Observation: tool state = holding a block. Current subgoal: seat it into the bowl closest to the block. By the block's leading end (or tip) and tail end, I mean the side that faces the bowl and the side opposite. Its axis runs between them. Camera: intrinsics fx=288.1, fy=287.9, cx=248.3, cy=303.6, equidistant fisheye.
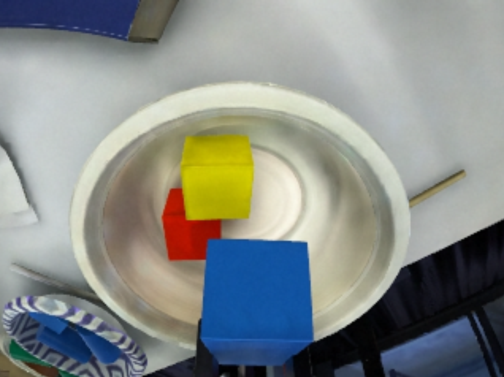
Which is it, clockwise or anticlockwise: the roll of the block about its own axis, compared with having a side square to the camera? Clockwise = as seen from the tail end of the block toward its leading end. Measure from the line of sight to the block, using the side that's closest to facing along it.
clockwise
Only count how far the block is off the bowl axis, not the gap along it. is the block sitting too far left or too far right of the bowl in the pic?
too far right
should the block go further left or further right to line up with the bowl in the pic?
further left
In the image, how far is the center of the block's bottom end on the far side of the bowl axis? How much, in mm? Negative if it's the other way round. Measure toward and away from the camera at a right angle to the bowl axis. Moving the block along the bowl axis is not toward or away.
-9.1
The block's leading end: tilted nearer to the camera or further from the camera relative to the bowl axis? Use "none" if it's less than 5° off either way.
nearer
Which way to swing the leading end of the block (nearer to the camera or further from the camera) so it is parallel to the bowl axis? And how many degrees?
further, 20°
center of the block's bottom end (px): (253, 278)
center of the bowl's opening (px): (238, 270)
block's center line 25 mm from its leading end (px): (253, 343)
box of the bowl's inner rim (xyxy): [85, 107, 392, 348]
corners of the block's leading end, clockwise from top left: (207, 237), (307, 240), (281, 303), (221, 302)
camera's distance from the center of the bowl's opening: 12.7 cm
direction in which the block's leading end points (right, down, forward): [0.02, -0.95, 0.31]
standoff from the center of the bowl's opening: 13.7 mm
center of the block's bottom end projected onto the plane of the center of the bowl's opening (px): (253, 255)
